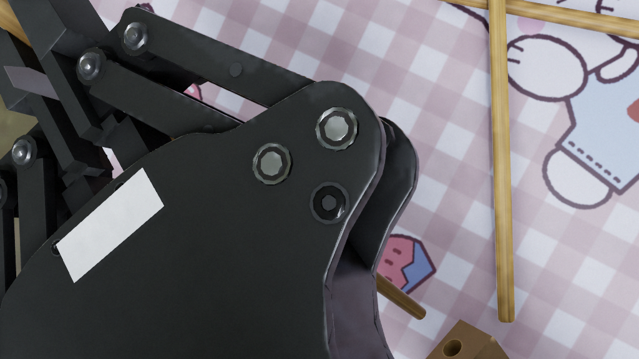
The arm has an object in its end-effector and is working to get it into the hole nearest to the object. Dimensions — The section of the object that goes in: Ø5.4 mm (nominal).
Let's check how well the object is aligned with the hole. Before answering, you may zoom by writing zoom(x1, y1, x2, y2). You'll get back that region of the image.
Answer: zoom(330, 219, 470, 359)
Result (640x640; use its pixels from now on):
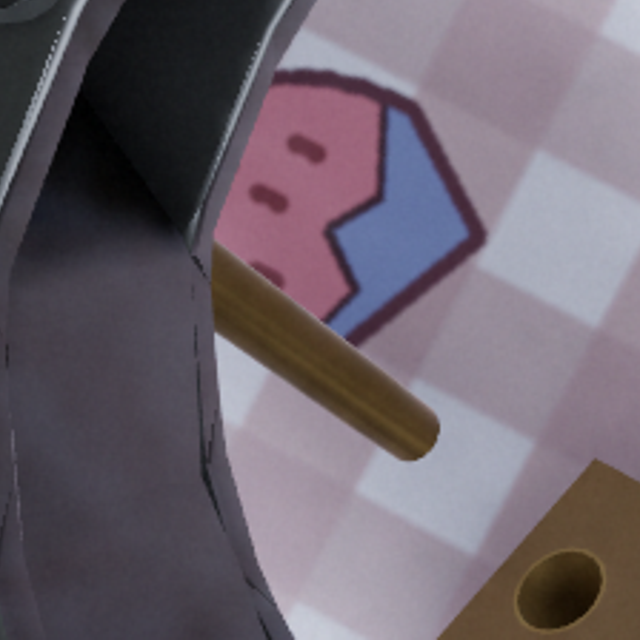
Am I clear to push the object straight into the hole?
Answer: Not yet. Swing the object's back end 9° to the right and 16° further from the camera, pivoting on its leading end. Move the object 1.3 mm to the right and 7.1 mm nearer to the camera. Then push it straight in.
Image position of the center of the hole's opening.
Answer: (559, 590)
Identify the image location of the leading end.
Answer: (418, 436)
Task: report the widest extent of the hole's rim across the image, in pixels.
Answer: 92 px
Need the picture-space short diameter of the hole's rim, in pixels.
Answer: 68 px
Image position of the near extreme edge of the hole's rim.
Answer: (581, 617)
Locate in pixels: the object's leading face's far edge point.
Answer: (401, 417)
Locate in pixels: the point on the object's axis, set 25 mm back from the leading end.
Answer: (254, 315)
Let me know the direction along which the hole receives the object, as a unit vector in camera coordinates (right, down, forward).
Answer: [0.57, 0.73, 0.37]
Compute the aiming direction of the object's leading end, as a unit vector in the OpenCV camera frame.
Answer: [0.61, 0.52, 0.60]
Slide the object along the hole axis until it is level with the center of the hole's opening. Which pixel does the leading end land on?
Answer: (508, 551)
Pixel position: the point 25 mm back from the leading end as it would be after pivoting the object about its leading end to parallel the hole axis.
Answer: (257, 233)
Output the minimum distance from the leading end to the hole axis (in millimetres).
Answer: 7.2 mm
